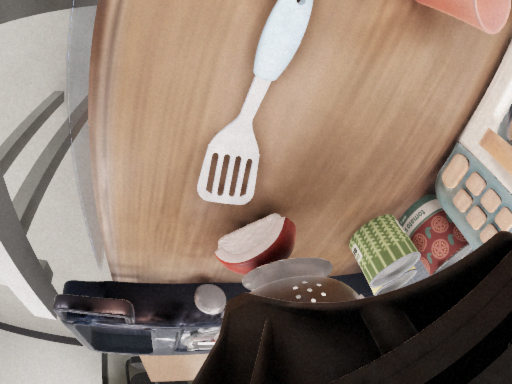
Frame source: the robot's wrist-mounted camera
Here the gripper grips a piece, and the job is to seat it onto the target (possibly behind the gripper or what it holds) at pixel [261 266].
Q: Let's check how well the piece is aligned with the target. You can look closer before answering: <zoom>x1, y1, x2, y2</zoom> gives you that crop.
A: <zoom>220, 210, 360, 350</zoom>
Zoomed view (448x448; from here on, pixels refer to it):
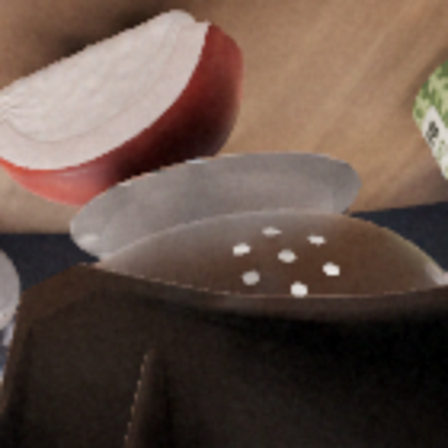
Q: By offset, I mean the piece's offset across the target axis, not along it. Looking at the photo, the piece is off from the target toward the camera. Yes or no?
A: No
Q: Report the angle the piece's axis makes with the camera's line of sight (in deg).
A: 69
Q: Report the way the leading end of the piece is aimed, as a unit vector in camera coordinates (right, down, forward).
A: [-0.10, -0.75, 0.66]
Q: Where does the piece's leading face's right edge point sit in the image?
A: (359, 183)
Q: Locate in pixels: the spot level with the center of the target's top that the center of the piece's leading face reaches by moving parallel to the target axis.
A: (200, 165)
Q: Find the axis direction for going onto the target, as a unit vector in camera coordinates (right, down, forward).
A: [-0.23, -0.67, 0.70]
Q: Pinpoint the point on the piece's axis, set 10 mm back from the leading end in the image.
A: (224, 258)
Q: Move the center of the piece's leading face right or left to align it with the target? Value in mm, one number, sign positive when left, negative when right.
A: 14.6
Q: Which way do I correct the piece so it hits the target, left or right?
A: left
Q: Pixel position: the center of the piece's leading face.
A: (216, 213)
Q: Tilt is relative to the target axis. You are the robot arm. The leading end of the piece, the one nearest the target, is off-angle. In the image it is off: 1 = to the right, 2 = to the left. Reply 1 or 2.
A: 1
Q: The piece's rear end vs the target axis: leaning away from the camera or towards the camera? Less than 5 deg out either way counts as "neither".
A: neither
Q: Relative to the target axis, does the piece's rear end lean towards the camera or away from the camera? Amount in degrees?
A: 3 deg away
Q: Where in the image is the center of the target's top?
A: (131, 179)
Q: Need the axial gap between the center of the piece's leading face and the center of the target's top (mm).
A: 12.1
